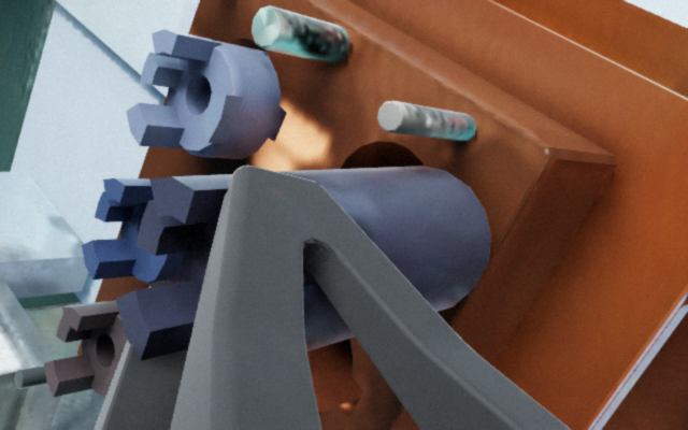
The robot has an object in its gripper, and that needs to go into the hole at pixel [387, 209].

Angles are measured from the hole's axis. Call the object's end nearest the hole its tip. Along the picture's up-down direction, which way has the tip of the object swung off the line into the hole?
Upward
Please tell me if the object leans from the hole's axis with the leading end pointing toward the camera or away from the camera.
toward
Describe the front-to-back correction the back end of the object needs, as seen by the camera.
Leaning toward the camera
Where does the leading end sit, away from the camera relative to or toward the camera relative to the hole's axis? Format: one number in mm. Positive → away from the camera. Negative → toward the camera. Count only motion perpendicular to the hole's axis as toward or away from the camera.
-15.1
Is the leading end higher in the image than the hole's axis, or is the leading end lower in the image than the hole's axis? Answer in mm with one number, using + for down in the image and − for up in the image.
6.7
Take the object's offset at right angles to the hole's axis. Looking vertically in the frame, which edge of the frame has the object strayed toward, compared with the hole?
The bottom edge
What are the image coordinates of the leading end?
(431, 239)
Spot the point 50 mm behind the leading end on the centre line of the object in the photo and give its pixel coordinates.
(239, 271)
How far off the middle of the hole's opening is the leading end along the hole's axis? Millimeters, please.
5.9 mm
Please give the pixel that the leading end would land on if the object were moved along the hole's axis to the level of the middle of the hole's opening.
(446, 237)
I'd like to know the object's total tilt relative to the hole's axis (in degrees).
4°
